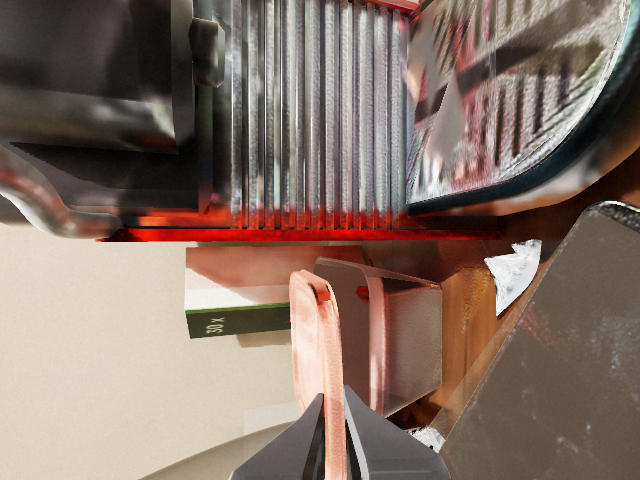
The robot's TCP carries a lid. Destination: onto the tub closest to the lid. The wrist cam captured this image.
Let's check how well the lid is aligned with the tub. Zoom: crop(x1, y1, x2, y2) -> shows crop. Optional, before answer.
crop(210, 90, 600, 480)
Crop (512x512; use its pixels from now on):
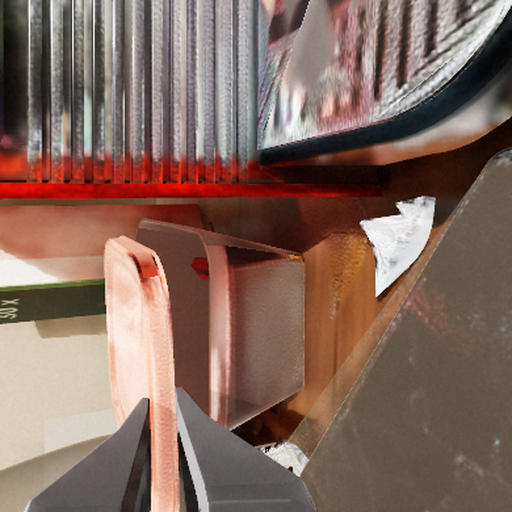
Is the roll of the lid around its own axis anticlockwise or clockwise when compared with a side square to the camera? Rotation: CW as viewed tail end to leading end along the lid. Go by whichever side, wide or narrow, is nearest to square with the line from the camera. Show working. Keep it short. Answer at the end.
Across its leading end, its midline runs from (136, 241) to (146, 460)
Square to the camera, that would run from (128, 244) to (156, 478)
So it's rolled about 21° clockwise
Final answer: Clockwise
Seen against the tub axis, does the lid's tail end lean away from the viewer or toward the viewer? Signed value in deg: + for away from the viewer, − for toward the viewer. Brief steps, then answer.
If it were straight, the lid would be seen about 72° from end-on
It's seen about 79° from end-on
Its tail end leans 79 - 72 = 7° away from the viewer, so its leading end points toward the viewer
Final answer: 7
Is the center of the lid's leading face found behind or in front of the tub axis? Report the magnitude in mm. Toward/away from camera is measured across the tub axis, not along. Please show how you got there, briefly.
Leading end at (141, 351), tub at (164, 315)
Gap along the axis ≈ 17.5 mm
Pushed straight on, it lands at (175, 347)
Its miss has a component of 6.3 px toward the viewer
Scale that way ≈ 0.73 px/mm
Offset = 6.3 / 0.73 = 8.6 mm
Final answer: In front, 8.6 mm
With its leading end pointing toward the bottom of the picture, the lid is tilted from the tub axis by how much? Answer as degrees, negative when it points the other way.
0
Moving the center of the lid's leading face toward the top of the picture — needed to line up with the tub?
Yes
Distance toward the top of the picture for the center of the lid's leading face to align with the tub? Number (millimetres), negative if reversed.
15.9
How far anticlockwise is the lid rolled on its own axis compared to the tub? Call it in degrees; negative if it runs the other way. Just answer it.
1
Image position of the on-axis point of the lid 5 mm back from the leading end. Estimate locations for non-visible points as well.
(131, 353)
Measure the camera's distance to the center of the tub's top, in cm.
23.2 cm
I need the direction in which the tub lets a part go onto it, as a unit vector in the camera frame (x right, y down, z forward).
[0.94, 0.00, 0.33]
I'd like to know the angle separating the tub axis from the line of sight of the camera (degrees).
69°
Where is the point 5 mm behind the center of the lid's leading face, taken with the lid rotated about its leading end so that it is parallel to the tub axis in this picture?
(131, 353)
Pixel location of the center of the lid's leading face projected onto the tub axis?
(132, 318)
